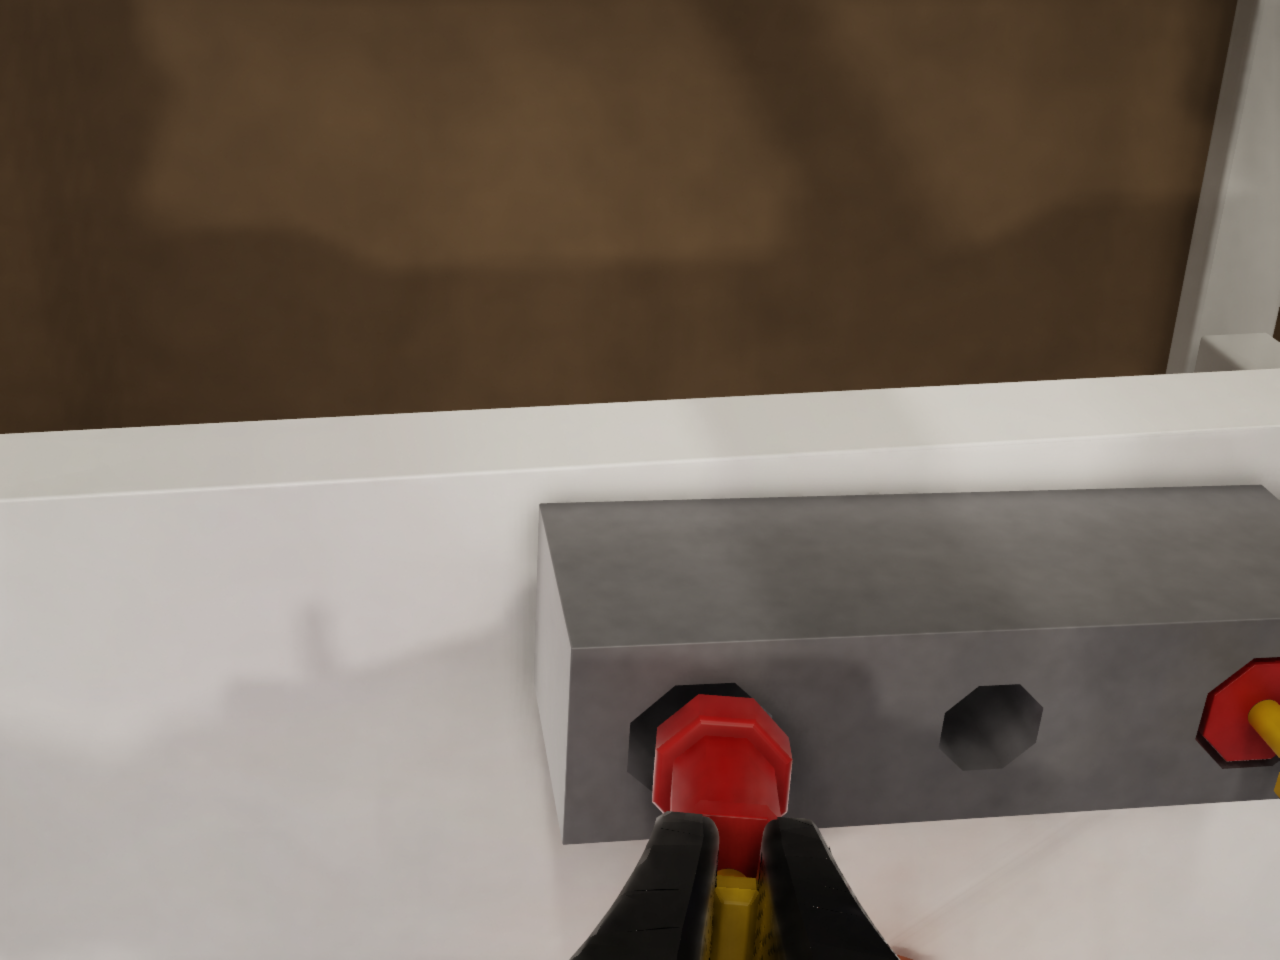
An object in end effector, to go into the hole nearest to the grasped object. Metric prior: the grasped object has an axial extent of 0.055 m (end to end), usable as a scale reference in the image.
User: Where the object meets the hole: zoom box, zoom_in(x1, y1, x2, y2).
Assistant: zoom_in(400, 420, 940, 960)
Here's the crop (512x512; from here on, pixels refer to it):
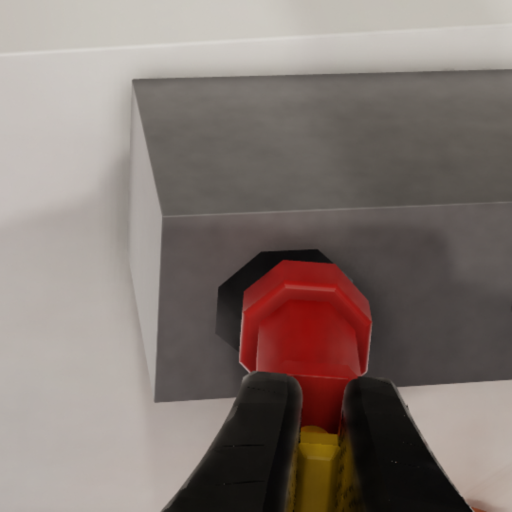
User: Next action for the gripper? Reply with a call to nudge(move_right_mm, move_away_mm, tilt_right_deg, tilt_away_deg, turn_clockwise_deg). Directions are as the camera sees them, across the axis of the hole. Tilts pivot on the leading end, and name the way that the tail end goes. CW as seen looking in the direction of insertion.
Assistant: nudge(-2.4, 1.7, 6, 17, 0)
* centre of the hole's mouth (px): (284, 306)
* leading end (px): (303, 317)
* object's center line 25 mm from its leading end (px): (308, 391)
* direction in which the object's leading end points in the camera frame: [0.03, -0.22, 0.97]
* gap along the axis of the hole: 6 mm
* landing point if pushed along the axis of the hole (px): (295, 294)
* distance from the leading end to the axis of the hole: 3 mm
